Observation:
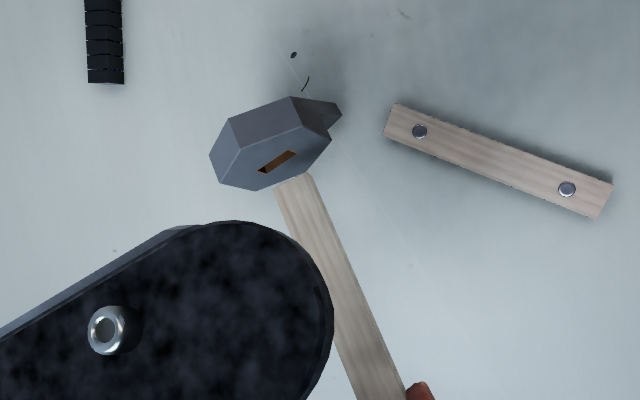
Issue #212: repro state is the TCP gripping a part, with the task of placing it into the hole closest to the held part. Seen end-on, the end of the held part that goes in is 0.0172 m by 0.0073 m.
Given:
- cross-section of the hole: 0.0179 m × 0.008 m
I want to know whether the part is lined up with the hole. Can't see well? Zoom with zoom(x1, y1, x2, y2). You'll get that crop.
zoom(170, 70, 450, 350)
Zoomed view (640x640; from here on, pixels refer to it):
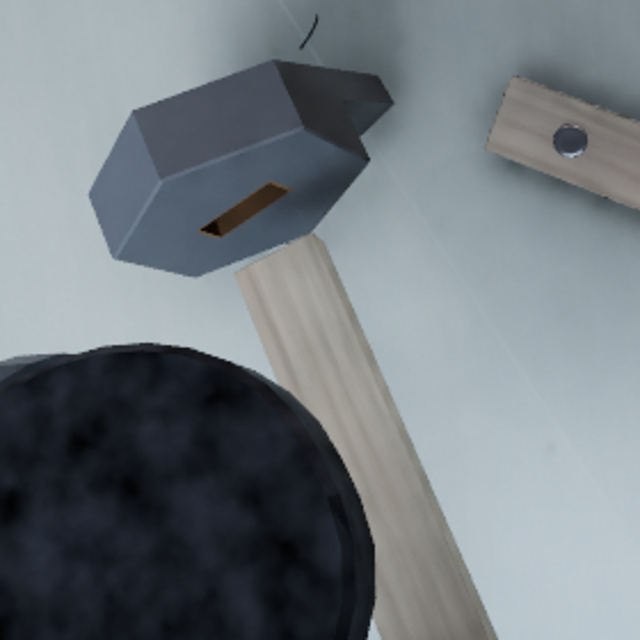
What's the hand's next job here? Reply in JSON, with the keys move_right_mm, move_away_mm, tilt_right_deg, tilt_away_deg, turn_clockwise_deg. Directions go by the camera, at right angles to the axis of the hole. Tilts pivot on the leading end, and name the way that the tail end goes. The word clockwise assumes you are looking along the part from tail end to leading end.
{"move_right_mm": -2.5, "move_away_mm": 7.1, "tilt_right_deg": 0, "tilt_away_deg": 0, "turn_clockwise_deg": -11}
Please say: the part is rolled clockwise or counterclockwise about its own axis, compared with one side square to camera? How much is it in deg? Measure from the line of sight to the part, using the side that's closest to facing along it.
13° counterclockwise
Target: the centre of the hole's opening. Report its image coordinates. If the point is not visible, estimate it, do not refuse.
(244, 210)
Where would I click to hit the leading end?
(278, 256)
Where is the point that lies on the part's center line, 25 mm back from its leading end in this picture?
(328, 374)
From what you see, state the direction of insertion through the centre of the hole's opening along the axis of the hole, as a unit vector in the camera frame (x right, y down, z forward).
[-0.39, -0.86, 0.32]
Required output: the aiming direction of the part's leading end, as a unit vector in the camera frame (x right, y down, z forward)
[-0.38, -0.87, 0.32]
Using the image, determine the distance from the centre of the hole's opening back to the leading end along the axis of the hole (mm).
15
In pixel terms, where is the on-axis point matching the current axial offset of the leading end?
(272, 274)
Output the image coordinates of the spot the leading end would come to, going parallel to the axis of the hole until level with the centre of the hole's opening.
(250, 191)
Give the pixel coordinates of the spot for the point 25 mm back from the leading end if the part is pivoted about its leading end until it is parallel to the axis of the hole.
(329, 373)
